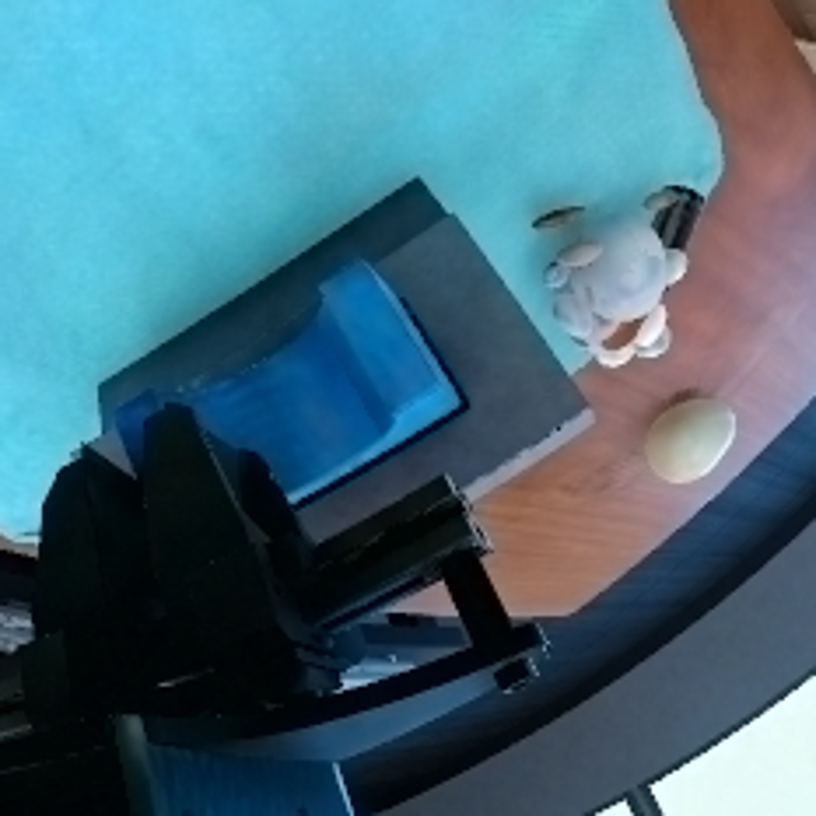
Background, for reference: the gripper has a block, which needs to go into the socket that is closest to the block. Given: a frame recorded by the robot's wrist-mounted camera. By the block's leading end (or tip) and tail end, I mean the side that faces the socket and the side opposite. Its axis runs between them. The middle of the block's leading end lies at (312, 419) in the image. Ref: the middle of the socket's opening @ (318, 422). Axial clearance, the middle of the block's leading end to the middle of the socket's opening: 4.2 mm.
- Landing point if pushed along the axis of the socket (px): (319, 422)

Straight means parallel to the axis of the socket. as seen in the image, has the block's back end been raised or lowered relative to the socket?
it's been lowered.

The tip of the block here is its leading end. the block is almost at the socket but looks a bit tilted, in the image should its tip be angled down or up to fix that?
its tip should be angled down.
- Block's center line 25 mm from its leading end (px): (271, 405)
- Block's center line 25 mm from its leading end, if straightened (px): (261, 391)
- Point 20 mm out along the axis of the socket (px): (281, 402)

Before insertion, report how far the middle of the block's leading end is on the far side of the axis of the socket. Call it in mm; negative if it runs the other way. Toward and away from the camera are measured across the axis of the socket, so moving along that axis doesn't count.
-0.1
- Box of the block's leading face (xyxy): [176, 293, 463, 537]

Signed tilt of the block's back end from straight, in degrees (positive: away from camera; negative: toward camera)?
-7°
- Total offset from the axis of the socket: 0.1 mm
